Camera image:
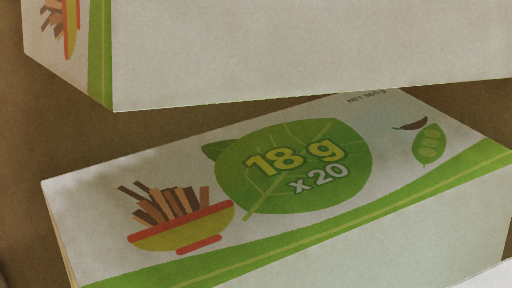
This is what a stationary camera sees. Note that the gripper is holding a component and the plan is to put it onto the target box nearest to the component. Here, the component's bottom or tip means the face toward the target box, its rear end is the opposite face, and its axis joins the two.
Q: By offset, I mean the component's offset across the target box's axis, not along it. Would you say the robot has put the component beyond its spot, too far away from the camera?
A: Yes
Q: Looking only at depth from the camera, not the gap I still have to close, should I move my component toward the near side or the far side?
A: Toward the near side.
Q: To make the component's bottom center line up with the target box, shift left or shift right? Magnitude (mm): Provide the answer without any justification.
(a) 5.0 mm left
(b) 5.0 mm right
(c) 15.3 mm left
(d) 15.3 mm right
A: a
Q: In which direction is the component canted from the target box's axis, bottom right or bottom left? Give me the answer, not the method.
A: left
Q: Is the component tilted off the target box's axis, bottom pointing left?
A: yes
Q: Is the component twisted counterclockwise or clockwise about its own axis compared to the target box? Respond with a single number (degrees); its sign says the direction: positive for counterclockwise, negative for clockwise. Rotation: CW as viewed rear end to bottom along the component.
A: 5.2
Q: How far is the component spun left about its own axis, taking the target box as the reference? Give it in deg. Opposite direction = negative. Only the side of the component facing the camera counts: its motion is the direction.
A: -5.2
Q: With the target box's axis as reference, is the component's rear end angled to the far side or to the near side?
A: far side
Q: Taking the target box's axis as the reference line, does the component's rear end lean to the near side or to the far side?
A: far side
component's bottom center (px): [296, 67]
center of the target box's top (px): [282, 167]
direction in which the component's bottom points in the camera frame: [-0.06, 0.95, 0.29]
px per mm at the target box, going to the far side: 1.7
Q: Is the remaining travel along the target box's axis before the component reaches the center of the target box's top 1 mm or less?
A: no
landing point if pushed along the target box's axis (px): [297, 157]
